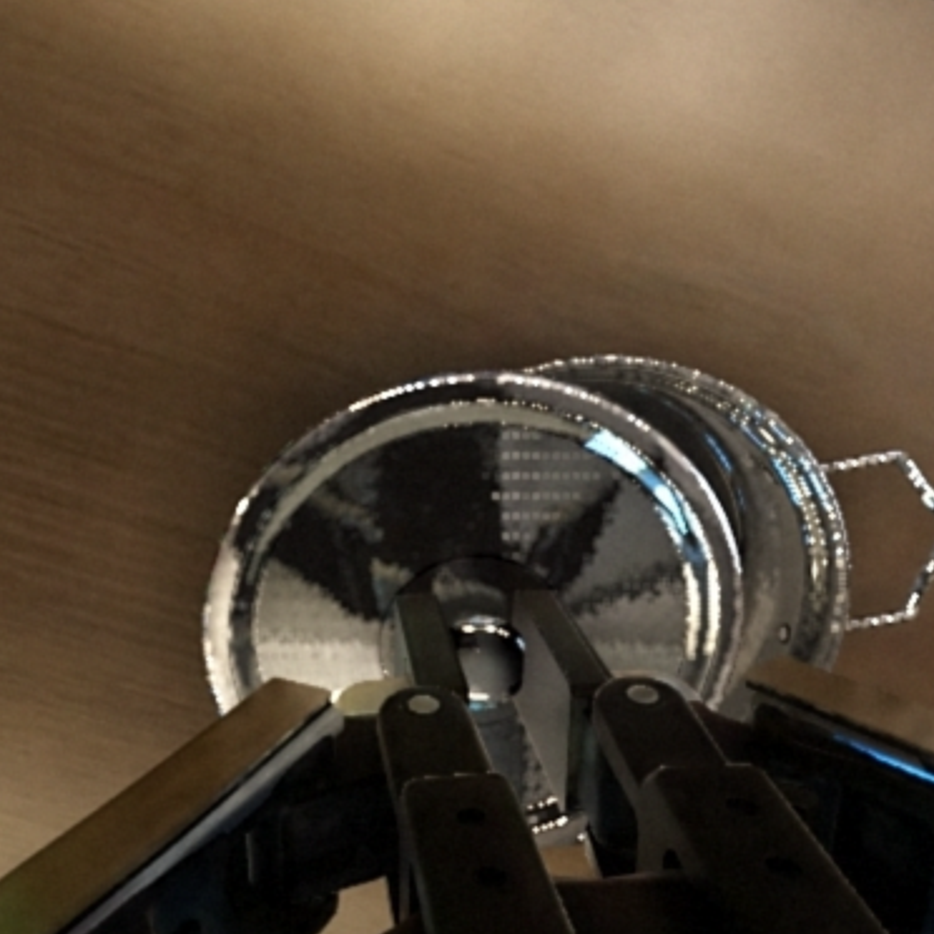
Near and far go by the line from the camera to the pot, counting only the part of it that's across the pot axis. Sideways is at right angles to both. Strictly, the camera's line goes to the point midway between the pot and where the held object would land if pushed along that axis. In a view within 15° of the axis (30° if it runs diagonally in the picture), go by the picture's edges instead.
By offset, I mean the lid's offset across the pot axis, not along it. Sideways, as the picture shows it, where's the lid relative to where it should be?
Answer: Too far left
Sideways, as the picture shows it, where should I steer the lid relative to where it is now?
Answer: Further right
